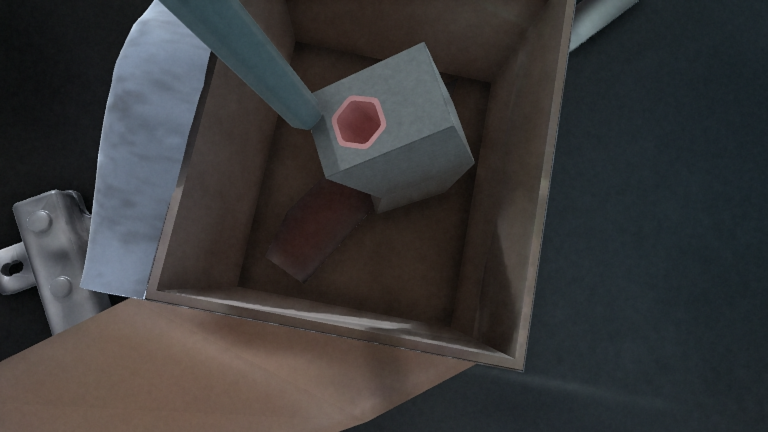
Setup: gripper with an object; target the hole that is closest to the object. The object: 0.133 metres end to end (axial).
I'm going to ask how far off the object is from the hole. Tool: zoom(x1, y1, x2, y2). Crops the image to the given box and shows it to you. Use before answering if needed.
zoom(190, 0, 420, 230)
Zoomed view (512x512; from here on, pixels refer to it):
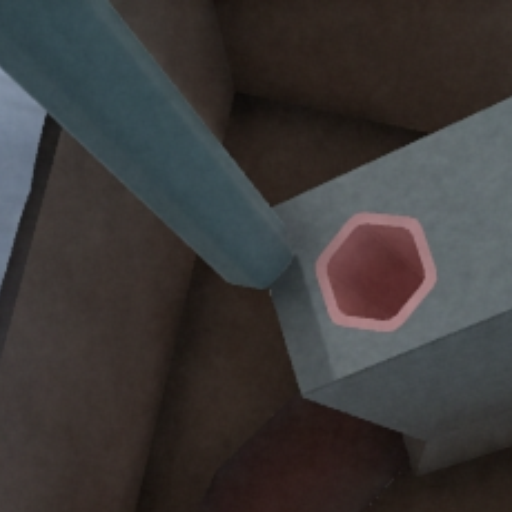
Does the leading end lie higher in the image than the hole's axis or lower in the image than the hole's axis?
higher
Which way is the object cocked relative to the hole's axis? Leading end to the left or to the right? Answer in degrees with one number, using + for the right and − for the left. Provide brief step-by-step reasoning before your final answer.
Leading end at (256, 253)
30 mm back along its center line: (127, 112)
If it were straight, that would be at (89, 150)
The difference has a component of 34.9 px to the right
At about 10.81 px/mm, that's 34.9 / 10.81 = 3.2 mm
Its tail end leans asin(3.2 / 30) = 6° that way, so its leading end points to the left
=> -6
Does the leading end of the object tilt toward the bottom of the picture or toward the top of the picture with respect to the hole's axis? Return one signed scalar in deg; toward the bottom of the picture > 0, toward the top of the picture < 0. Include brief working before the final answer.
Leading end at (256, 253)
30 mm back along its center line: (127, 112)
If it were straight, that would be at (89, 150)
The difference has a component of 34.5 px toward the top of the picture
At about 12.03 px/mm, that's 34.5 / 12.03 = 2.9 mm
Its tail end leans asin(2.9 / 30) = 6° that way, so its leading end points toward the bottom of the picture
=> 6
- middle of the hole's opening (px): (374, 271)
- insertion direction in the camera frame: [0.29, 0.07, 0.96]
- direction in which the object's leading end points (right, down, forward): [0.18, 0.16, 0.97]
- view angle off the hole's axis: 25°
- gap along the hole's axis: 2.0 mm
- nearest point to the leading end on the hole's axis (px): (368, 266)
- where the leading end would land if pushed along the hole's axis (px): (264, 259)
